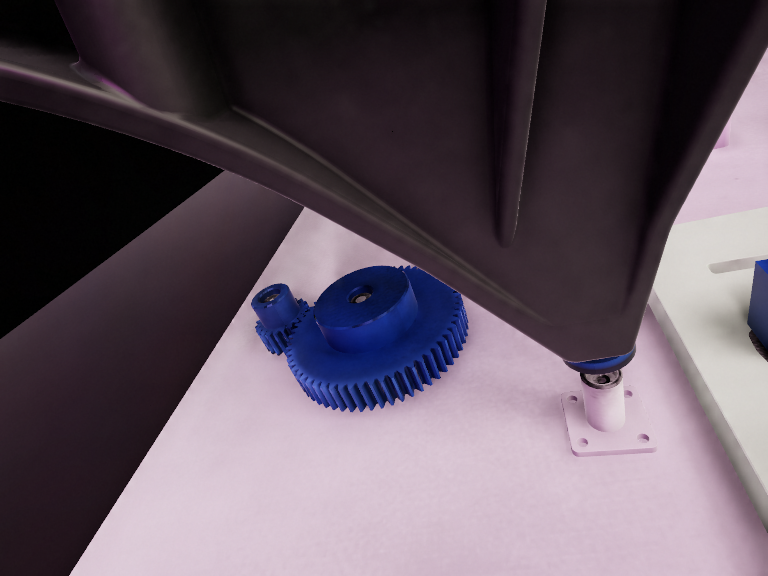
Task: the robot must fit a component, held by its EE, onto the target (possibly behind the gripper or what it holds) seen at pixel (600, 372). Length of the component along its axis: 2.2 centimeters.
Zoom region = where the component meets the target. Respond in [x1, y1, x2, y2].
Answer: [530, 300, 640, 410]
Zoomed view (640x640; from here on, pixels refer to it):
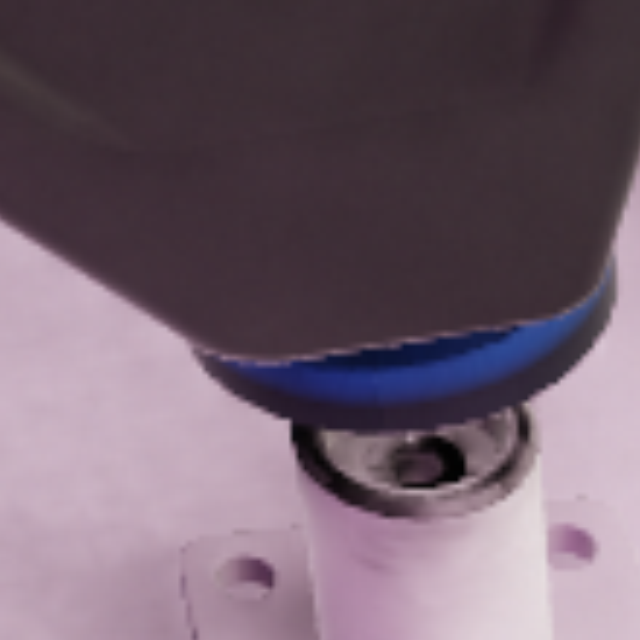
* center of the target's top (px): [412, 423]
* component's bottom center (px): [391, 293]
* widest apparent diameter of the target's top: 253 px
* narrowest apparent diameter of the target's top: 171 px
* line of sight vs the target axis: 43 degrees
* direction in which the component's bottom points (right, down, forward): [0.40, 0.78, 0.48]
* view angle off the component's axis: 46 degrees
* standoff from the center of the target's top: 7.0 mm
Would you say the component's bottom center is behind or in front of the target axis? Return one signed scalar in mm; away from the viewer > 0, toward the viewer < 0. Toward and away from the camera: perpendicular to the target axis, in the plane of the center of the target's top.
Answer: -0.4
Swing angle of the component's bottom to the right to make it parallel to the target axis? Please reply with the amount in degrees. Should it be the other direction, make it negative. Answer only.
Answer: -5
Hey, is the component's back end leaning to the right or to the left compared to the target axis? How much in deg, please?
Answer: 5 degrees left
